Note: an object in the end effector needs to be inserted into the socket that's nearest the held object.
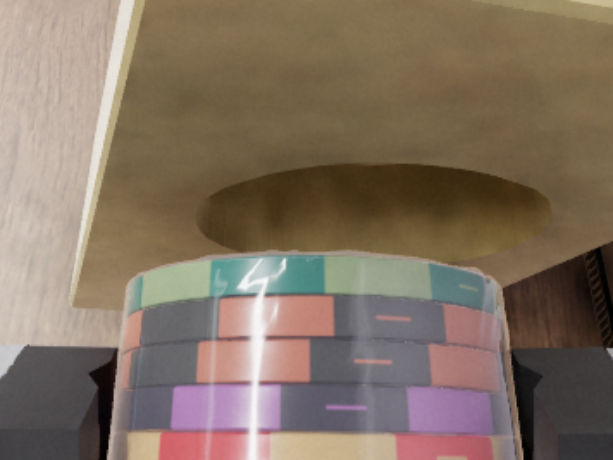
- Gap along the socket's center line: 7.6 mm
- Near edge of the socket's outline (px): (375, 162)
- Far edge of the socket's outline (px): (367, 268)

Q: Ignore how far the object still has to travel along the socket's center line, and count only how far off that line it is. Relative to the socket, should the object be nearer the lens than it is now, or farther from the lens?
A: Farther

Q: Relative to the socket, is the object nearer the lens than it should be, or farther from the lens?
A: Nearer
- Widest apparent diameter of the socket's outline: 357 px
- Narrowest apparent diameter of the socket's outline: 105 px
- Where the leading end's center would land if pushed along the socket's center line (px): (311, 217)

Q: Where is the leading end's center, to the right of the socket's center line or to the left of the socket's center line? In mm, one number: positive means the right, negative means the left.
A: -7.0

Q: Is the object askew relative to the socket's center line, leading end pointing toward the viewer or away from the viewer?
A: Toward
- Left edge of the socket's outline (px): (195, 226)
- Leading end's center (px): (312, 285)
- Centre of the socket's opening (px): (370, 225)
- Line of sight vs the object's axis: 80°
